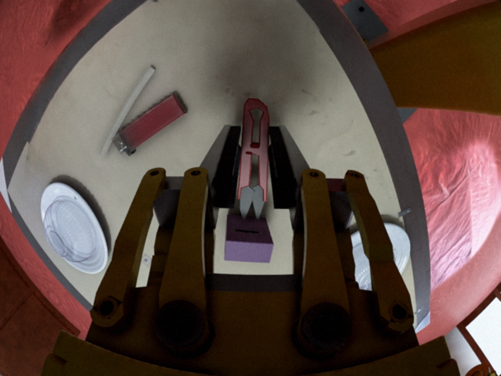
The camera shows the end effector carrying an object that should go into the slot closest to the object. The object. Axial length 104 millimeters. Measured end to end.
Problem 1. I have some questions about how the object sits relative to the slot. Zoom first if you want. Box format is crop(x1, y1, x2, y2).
crop(180, 120, 310, 250)
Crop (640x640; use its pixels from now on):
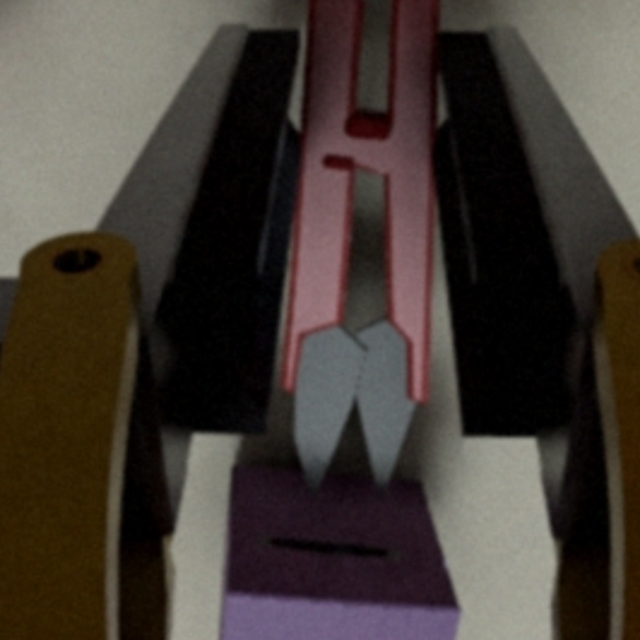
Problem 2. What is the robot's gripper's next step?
Tilt the object's tail end 4° right and 9° farther from the camera, pivoting on its leading end. Shift the object 1.8 mm left and 9.2 mm closer to the camera. Then guide it straight in.
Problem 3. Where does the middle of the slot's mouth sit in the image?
(329, 548)
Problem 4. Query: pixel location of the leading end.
(346, 502)
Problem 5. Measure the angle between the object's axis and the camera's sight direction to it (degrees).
53°
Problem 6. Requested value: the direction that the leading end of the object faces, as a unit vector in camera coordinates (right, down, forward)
[-0.05, 0.89, 0.46]
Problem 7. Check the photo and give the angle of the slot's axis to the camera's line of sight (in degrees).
60°
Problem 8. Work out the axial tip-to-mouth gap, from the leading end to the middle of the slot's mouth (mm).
4.5 mm
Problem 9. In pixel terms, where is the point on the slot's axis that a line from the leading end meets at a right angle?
(332, 525)
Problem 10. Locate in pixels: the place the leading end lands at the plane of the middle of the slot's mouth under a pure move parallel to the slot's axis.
(343, 524)
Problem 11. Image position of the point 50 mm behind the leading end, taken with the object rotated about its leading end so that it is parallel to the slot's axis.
(387, 232)
